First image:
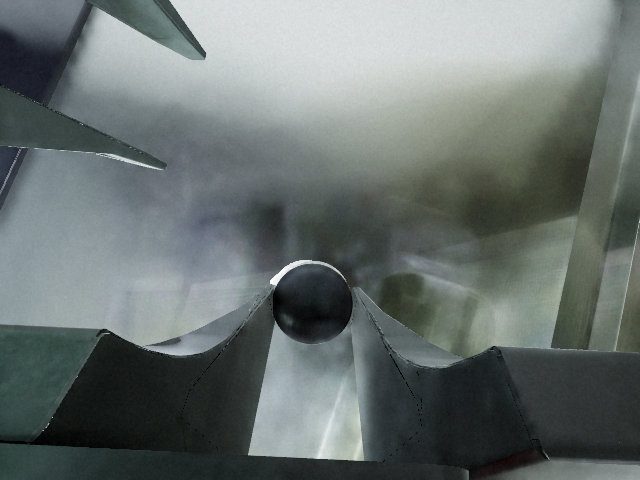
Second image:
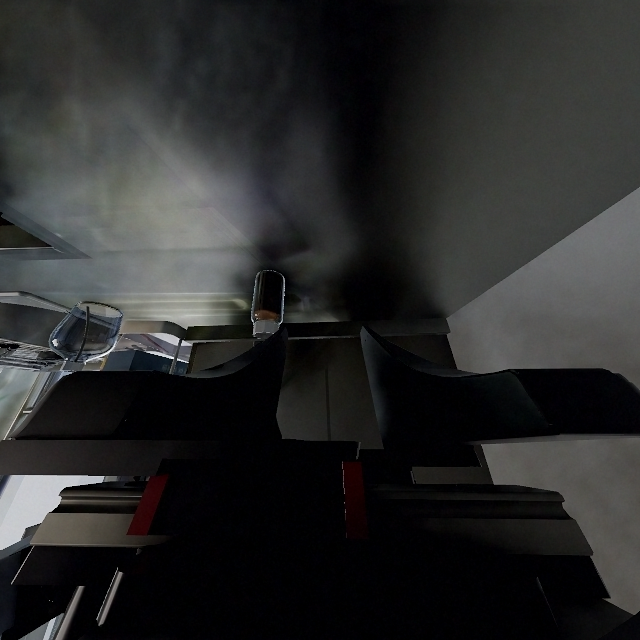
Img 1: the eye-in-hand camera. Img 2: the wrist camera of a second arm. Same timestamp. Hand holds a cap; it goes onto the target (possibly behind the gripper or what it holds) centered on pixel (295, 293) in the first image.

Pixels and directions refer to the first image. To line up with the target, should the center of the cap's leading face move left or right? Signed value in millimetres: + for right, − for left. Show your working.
Leading end at (313, 297), target at (295, 293)
Gap along the axis ≈ 5.9 mm
Pushed straight on, it lands at (315, 297)
Its miss has a component of 19.4 px right
Scale that way ≈ 1.87 px/mm
Offset = 19.4 / 1.87 = 10.4 mm
Final answer: -10.4
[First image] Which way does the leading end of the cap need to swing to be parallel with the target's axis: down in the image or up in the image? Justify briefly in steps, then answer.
Leading end at (313, 297)
10 mm back along its center line: (312, 300)
If it were straight, that would be at (310, 297)
The difference has a component of 3.3 px down in the image
At about 2.16 px/mm, that's 3.3 / 2.16 = 1.5 mm
Its tail end leans asin(1.5 / 10) = 9° that way, so its leading end points up in the image
Final answer: down
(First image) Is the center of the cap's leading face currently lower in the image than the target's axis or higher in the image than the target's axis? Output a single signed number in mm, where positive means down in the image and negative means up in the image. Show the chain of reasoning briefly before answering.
Leading end at (313, 297), target at (295, 293)
Gap along the axis ≈ 5.9 mm
Pushed straight on, it lands at (315, 297)
Its miss has a component of 3.9 px down in the image
Scale that way ≈ 1.93 px/mm
Offset = 3.9 / 1.93 = 2.0 mm
Final answer: +2.0
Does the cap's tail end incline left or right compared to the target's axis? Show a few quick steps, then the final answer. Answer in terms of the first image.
Leading end at (313, 297)
10 mm back along its center line: (312, 300)
If it were straight, that would be at (310, 297)
The difference has a component of 2.6 px right
At about 2.09 px/mm, that's 2.6 / 2.09 = 1.2 mm
Its tail end leans asin(1.2 / 10) = 7° that way, so its leading end points left
Final answer: right
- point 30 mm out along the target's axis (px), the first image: (281, 293)
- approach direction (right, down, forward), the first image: [0.14, 0.17, 0.98]
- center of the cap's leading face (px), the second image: (268, 342)
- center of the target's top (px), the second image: (265, 336)
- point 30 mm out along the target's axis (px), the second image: (263, 359)
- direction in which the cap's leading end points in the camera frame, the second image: [0.08, -0.97, 0.24]
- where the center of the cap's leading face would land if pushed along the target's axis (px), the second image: (268, 338)
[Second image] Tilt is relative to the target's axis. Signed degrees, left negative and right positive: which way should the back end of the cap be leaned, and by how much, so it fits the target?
+3°
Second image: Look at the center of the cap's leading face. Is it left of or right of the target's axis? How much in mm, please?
4.1 mm right
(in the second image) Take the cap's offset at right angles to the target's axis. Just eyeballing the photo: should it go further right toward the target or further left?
It should go further left.
